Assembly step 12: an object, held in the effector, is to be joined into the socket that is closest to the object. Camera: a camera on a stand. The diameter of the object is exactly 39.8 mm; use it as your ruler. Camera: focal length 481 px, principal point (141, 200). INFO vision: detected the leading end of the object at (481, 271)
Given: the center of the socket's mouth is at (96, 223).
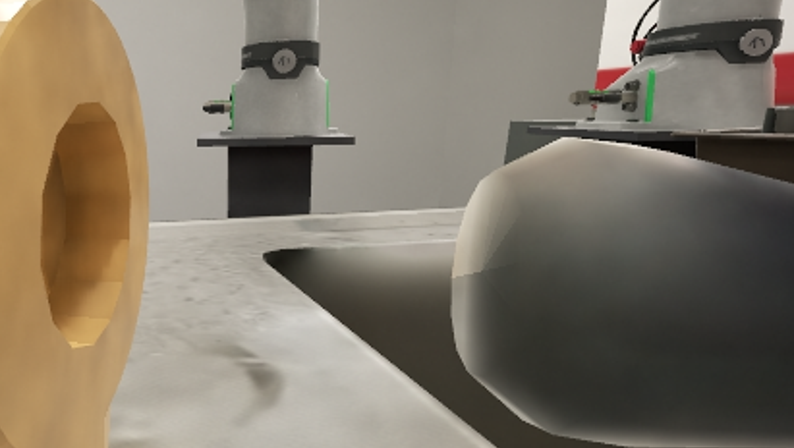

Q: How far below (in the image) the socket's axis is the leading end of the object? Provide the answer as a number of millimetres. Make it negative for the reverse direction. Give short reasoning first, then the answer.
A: Leading end at (481, 271), socket at (96, 223)
Gap along the axis ≈ 57.8 mm
Pushed straight in, it lands at (102, 250)
Its miss has a component of 26.9 px down in the image
Scale that way ≈ 5.83 px/mm
Offset = 26.9 / 5.83 = 4.6 mm
Final answer: 4.6
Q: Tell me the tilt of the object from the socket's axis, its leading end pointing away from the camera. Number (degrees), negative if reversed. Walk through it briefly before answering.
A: Leading end at (481, 271)
30 mm back along its center line: (767, 311)
If it were straight, that would be at (752, 286)
The difference has a component of 17.0 px closer to the camera
At about 7.87 px/mm, that's 17.0 / 7.87 = 2.2 mm
Its rear end leans asin(2.2 / 30) = 4° that way, so its leading end points farther from the camera
Final answer: 4
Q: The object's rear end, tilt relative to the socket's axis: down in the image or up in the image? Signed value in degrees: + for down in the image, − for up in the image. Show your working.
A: Leading end at (481, 271)
30 mm back along its center line: (767, 311)
If it were straight, that would be at (752, 286)
The difference has a component of 24.0 px down in the image
At about 8.1 px/mm, that's 24.0 / 8.1 = 3.0 mm
Its rear end leans asin(3.0 / 30) = 6° that way, so its leading end points up in the image
Final answer: 6
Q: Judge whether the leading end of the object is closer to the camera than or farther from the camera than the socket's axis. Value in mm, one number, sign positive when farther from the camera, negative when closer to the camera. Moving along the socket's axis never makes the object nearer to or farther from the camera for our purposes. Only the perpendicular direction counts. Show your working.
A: Leading end at (481, 271), socket at (96, 223)
Gap along the axis ≈ 57.8 mm
Pushed straight in, it lands at (102, 250)
Its miss has a component of 7.3 px farther from the camera
Scale that way ≈ 1.99 px/mm
Offset = 7.3 / 1.99 = 3.7 mm
Final answer: 3.7
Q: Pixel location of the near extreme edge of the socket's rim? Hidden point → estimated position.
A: (40, 216)
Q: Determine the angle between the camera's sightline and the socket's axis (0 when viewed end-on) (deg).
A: 70 degrees
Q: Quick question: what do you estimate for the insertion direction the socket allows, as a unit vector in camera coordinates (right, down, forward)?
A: [-0.96, -0.02, 0.26]
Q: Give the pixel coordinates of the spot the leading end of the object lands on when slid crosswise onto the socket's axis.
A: (492, 238)
